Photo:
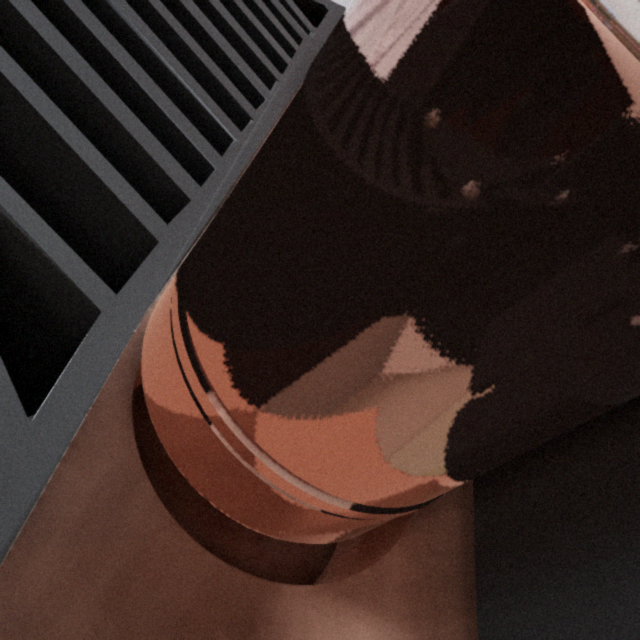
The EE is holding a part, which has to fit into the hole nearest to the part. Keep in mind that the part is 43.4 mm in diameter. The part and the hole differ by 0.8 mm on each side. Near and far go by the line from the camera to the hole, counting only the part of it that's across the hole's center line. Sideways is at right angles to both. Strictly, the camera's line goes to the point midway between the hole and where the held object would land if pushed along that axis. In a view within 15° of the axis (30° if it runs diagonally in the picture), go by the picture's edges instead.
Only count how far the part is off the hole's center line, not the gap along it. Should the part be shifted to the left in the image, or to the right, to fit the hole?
It should be shifted to the right.
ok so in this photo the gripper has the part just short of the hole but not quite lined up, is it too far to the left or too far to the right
too far to the left
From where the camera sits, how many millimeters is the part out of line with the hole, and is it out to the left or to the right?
3.0 mm, to the left
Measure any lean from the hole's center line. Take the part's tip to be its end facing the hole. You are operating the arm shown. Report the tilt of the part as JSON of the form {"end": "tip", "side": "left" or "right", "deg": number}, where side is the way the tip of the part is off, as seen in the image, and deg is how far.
{"end": "tip", "side": "left", "deg": 3.1}
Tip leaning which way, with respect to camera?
Toward the camera.
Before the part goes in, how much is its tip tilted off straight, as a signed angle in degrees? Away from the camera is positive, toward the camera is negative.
-4.5°
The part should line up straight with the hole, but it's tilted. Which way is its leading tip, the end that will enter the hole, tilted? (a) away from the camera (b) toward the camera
b
